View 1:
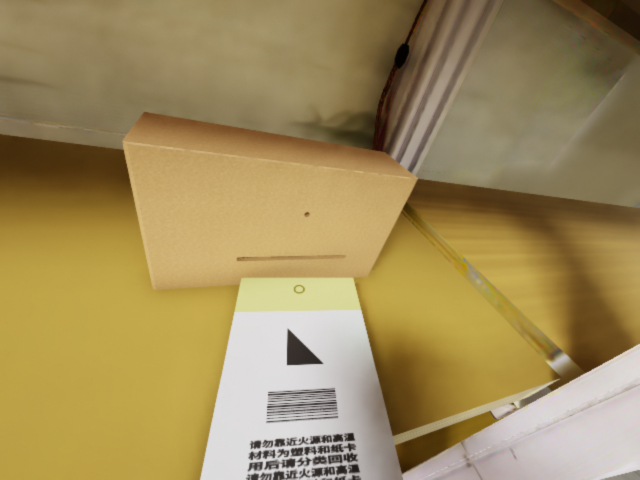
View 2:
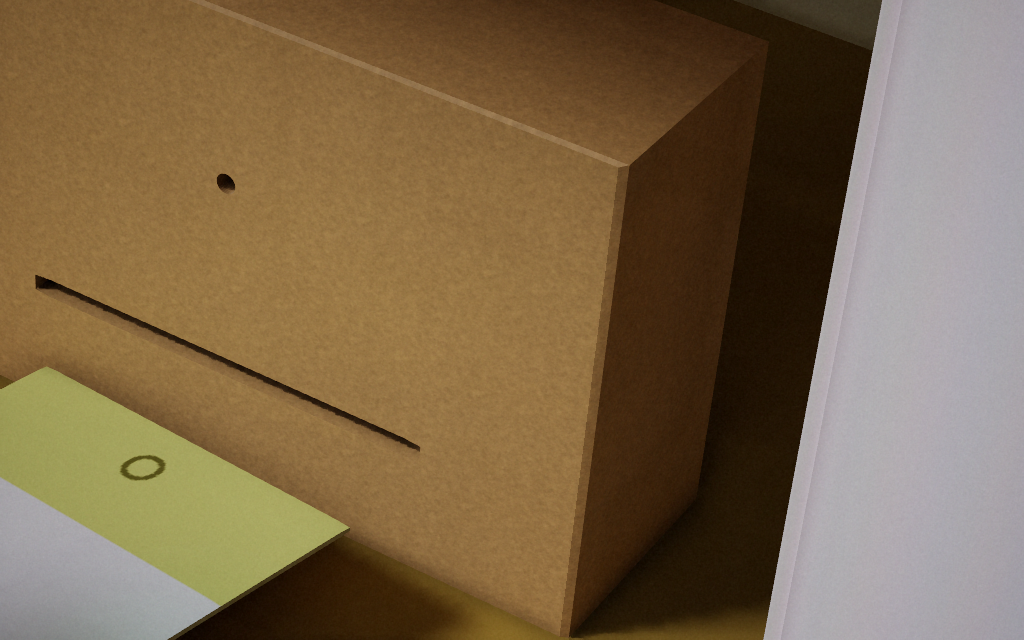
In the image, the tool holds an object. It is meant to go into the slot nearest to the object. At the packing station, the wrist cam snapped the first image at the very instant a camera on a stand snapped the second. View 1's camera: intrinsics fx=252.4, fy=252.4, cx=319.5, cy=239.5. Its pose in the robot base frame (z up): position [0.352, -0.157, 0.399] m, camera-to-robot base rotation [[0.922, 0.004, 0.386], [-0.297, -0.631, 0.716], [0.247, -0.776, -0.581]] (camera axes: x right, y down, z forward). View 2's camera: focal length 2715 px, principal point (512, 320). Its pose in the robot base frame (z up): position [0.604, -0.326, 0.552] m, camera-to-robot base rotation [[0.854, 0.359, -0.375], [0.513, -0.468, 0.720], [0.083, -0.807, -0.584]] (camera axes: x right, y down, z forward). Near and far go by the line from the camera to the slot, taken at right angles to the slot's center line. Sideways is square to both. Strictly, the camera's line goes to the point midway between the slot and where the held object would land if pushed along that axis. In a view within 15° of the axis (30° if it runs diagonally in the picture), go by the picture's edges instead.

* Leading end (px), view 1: (298, 278)
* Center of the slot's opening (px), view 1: (295, 257)
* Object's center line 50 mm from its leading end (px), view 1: (300, 352)
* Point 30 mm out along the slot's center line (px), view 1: (307, 292)
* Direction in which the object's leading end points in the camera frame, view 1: [-0.08, -0.65, 0.76]
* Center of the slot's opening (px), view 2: (221, 365)
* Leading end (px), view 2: (190, 443)
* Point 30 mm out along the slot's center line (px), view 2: (105, 459)
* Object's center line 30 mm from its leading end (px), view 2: (42, 530)
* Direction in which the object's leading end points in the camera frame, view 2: [0.69, -0.42, 0.60]
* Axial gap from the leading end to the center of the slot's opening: 10 mm
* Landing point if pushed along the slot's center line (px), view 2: (227, 413)
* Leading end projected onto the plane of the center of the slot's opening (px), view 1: (295, 267)
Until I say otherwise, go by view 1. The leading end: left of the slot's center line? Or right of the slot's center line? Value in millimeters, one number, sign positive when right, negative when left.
-2
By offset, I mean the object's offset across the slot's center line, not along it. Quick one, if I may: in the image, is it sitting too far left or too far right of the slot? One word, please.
left
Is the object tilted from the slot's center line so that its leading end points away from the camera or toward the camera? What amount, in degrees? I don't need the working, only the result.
Away, 3 deg
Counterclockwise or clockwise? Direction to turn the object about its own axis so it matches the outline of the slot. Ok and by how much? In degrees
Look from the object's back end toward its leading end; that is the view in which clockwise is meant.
Clockwise, 9 deg
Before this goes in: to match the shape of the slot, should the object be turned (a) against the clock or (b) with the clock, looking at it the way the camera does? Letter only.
b
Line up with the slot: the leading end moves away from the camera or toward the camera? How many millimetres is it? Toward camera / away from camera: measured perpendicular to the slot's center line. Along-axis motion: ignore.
Toward, 9 mm
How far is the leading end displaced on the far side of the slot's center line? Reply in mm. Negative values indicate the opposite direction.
9
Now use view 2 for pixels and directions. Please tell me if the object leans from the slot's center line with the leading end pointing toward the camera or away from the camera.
Toward
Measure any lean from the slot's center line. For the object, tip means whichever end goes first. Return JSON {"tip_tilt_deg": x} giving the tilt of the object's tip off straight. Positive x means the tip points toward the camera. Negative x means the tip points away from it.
{"tip_tilt_deg": 9}
